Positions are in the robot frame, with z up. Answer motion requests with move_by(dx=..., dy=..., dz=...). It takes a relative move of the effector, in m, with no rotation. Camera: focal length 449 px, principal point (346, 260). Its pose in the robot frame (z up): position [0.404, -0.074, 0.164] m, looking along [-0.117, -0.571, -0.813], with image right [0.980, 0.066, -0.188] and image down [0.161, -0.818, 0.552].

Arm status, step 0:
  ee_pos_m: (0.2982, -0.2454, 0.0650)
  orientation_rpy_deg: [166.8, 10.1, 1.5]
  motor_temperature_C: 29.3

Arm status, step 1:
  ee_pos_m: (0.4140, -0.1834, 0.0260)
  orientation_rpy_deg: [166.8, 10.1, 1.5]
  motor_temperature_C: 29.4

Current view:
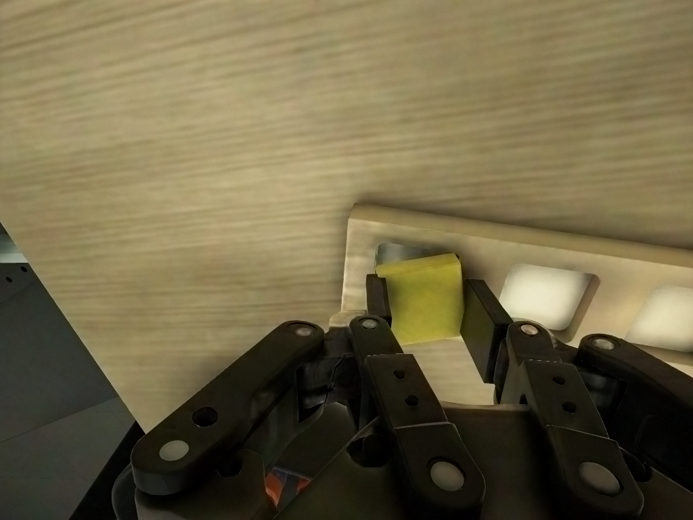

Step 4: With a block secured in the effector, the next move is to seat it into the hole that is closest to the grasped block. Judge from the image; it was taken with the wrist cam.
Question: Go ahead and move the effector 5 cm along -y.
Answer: move_by(dx=0.0000, dy=-0.0500, dz=0.0000)
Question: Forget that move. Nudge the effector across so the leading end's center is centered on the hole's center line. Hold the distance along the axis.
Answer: move_by(dx=-0.0028, dy=-0.0018, dz=0.0000)
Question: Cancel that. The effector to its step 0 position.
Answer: move_by(dx=-0.1158, dy=-0.0620, dz=0.0390)
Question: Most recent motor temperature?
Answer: 29.4 C
